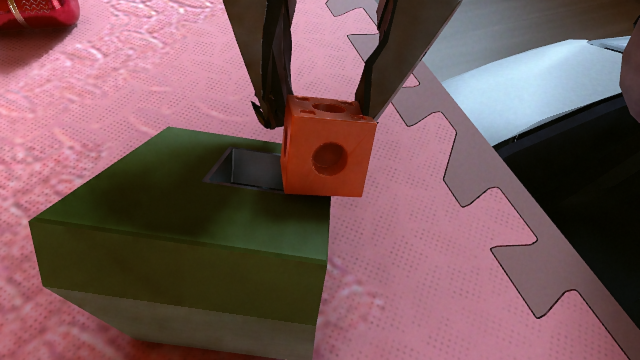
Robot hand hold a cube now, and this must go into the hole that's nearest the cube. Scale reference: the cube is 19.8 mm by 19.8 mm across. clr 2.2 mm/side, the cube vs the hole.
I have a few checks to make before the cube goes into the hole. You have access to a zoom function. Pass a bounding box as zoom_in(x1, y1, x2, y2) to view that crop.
zoom_in(150, 10, 480, 340)
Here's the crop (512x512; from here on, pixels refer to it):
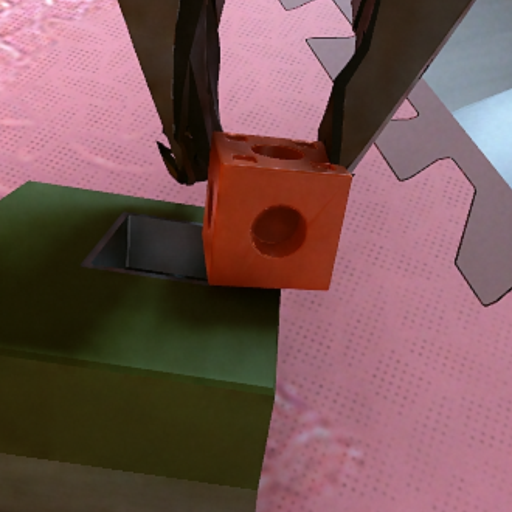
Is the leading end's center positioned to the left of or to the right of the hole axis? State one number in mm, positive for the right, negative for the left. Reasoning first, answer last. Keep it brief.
Leading end at (261, 261), hole at (175, 246)
Gap along the axis ≈ 2.2 mm
Pushed straight in, it lands at (259, 273)
Its miss has a component of 86.2 px to the right
Scale that way ≈ 5.56 px/mm
Offset = 86.2 / 5.56 = 15.5 mm
Answer: +15.5
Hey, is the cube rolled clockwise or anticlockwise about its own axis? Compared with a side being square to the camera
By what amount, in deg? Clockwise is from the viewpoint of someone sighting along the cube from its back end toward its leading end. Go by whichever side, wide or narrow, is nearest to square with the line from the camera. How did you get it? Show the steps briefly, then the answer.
Across its leading end, its midline runs from (204, 258) to (315, 265)
Square to the camera, that would run from (205, 253) to (317, 270)
So it's rolled about 12° anticlockwise
Answer: 12 deg anticlockwise
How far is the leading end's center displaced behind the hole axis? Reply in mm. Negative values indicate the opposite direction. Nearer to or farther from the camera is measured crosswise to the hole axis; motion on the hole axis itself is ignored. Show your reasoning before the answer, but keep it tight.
Leading end at (261, 261), hole at (175, 246)
Gap along the axis ≈ 2.2 mm
Pushed straight in, it lands at (259, 273)
Its miss has a component of 16.7 px toward the viewer
Scale that way ≈ 2.34 px/mm
Offset = 16.7 / 2.34 = 7.1 mm
Answer: -7.1
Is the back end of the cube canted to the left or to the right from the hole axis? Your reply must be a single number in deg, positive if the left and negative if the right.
0
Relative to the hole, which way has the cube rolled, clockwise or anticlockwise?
Anticlockwise
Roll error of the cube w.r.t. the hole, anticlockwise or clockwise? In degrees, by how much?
11 deg anticlockwise
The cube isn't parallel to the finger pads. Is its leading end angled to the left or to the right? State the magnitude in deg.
0 deg
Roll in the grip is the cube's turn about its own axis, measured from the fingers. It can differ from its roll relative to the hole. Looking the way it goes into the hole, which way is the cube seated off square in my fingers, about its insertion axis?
Counterclockwise
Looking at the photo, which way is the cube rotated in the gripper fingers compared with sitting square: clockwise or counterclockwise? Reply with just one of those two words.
counterclockwise
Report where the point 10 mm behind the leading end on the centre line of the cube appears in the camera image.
(269, 208)
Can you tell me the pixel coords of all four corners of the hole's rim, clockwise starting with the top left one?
(128, 214), (245, 232), (233, 285), (89, 264)
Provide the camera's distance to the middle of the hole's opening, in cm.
10.8 cm
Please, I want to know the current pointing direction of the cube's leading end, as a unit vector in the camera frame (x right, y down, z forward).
[-0.13, 0.89, 0.43]
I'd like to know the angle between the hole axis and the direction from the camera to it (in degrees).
66
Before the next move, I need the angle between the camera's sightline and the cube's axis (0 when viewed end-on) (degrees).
65
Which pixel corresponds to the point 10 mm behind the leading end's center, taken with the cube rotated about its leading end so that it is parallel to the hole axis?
(269, 208)
